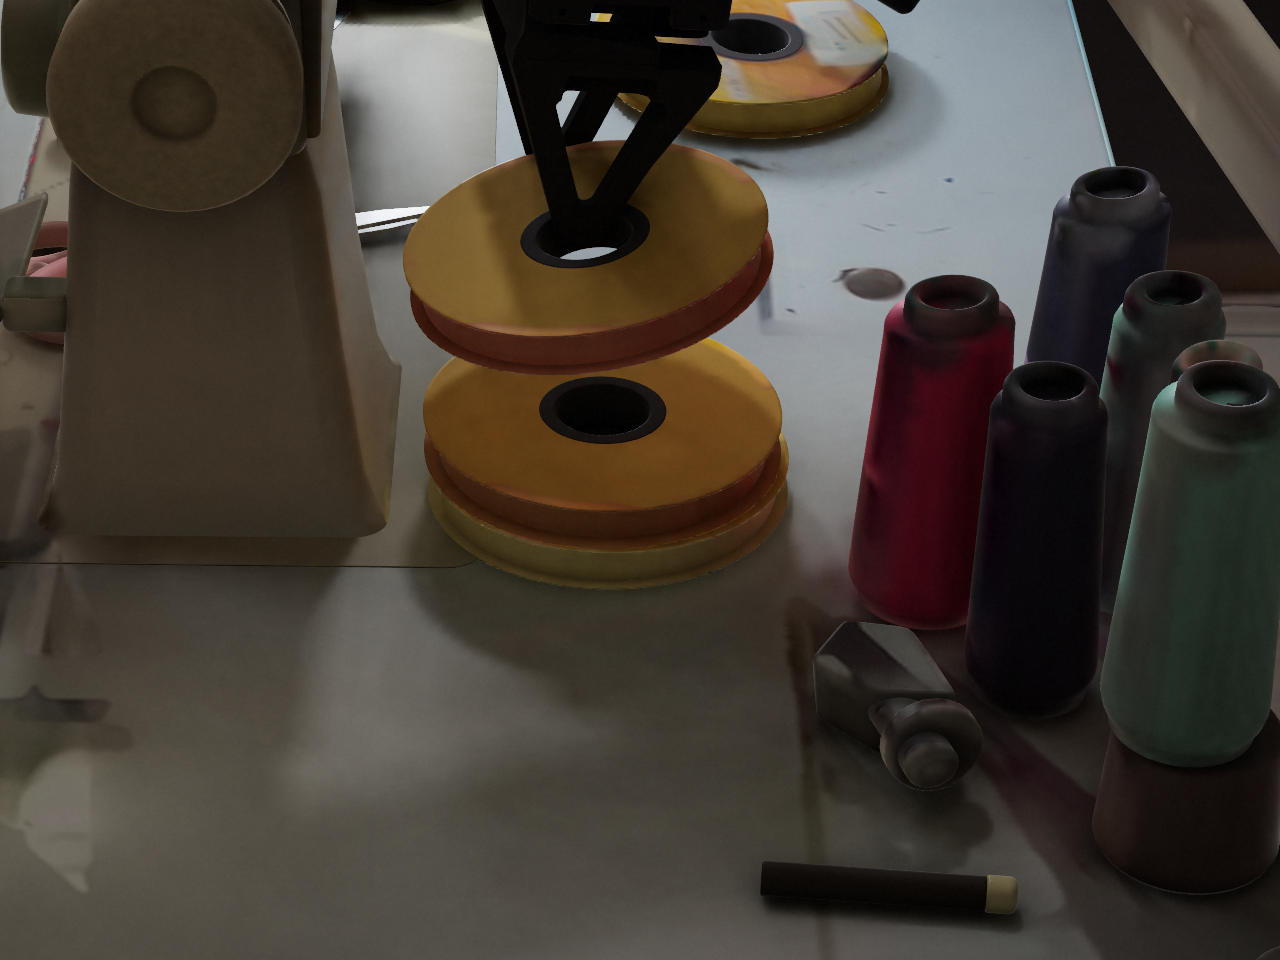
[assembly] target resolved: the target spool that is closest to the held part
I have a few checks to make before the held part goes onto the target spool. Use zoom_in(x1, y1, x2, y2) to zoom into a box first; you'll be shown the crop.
zoom_in(200, 70, 880, 750)
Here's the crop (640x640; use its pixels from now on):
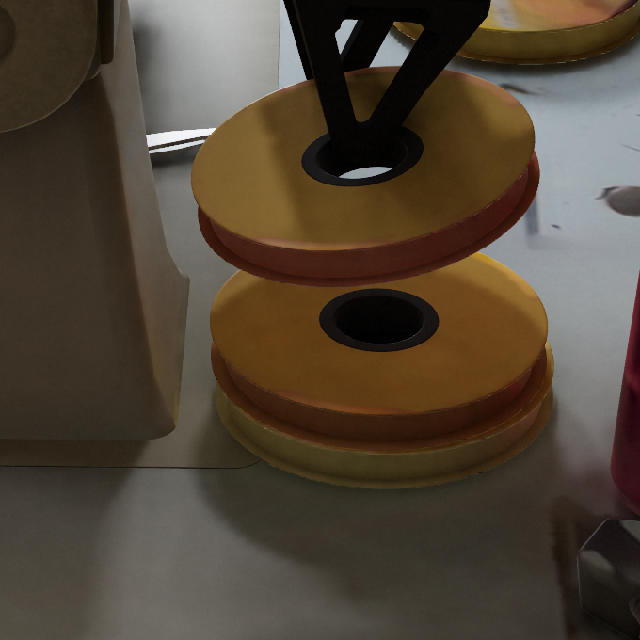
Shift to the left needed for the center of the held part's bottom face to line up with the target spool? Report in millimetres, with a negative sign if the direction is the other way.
-4.7
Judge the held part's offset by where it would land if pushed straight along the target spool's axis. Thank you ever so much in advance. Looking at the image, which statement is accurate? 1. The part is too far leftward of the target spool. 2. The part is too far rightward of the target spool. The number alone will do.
1
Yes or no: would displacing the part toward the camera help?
Yes
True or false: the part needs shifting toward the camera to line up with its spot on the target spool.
True
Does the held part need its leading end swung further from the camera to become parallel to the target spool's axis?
no
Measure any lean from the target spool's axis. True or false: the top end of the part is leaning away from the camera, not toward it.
False
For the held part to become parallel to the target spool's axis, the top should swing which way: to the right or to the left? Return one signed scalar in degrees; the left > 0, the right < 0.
-8
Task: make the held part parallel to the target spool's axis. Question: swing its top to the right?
yes
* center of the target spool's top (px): (379, 319)
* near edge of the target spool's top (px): (377, 413)
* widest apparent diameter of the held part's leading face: 345 px
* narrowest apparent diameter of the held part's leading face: 180 px
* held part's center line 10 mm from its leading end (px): (365, 166)
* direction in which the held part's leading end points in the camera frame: [0.12, 0.82, 0.56]
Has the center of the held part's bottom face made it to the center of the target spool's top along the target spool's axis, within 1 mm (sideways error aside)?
no
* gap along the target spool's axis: 49.2 mm
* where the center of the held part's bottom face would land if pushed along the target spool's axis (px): (366, 311)
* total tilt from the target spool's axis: 9 degrees
